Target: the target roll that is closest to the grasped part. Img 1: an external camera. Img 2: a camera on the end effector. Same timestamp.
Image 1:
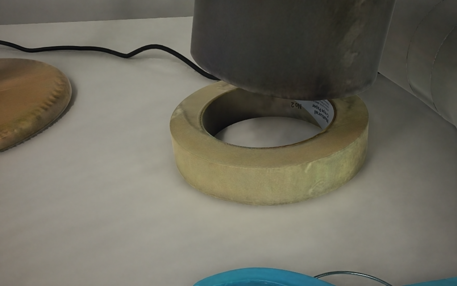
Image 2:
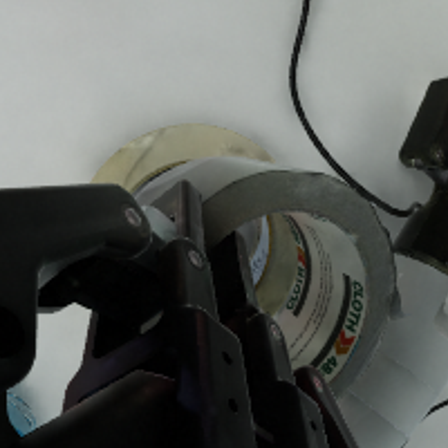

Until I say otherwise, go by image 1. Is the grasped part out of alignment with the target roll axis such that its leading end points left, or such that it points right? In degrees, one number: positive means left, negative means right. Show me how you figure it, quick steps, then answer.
Leading end at [283, 60]
30 mm back along its center line: [292, 7]
If it were straight, that would be at [281, 7]
The difference has a component of 10.7 px right
At about 1.92 px/mm, that's 10.7 / 1.92 = 5.6 mm
Its tail end leans asin(5.6 / 30) = 11° that way, so its leading end points left
=> 11
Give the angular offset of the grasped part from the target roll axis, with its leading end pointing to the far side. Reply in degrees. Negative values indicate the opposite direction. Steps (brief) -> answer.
If it were straight, the grasped part would be seen about 67° from end-on
It's seen about 70° from end-on
Its tail end leans 70 - 67 = 3° to the far side, so its leading end points to the near side
=> -3
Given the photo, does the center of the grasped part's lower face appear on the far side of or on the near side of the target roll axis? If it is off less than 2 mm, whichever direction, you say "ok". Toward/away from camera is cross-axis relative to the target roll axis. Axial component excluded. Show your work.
Image 1: leading end at [283, 60], target roll at [266, 112]
Image 2: leading end at [218, 278], target roll at [194, 243]
Let g be the gap along the axis, d the offset away from image 1's camera, and s the offset to the right in image 1
s ≈ 10.5 mm
In image 1 it looks 28.0 mm out along the axis: 0.88 g + 0.47 d - 0.01 s = 28.0
In image 2 it looks 8.1 mm across the axis (down is positive): -0.88 d + 0.47 s = 8.1
Solving: g = 33.9 mm, d = -3.6 mm
=> near side
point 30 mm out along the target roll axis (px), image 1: [264, 65]
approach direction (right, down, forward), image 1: [0.08, 0.86, 0.51]
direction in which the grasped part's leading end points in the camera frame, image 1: [-0.11, 0.87, 0.49]
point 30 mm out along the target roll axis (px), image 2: [210, 252]
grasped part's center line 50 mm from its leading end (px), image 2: [278, 325]
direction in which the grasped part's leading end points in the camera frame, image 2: [-0.30, -0.14, 0.94]
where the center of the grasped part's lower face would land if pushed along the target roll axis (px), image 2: [199, 265]
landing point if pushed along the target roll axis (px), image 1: [285, 114]
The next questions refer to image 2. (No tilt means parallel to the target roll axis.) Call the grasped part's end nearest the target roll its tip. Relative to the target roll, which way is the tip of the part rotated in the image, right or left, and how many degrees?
Left, 7 degrees
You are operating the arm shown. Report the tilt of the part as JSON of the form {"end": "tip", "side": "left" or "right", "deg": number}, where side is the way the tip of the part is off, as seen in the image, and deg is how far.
{"end": "tip", "side": "left", "deg": 7}
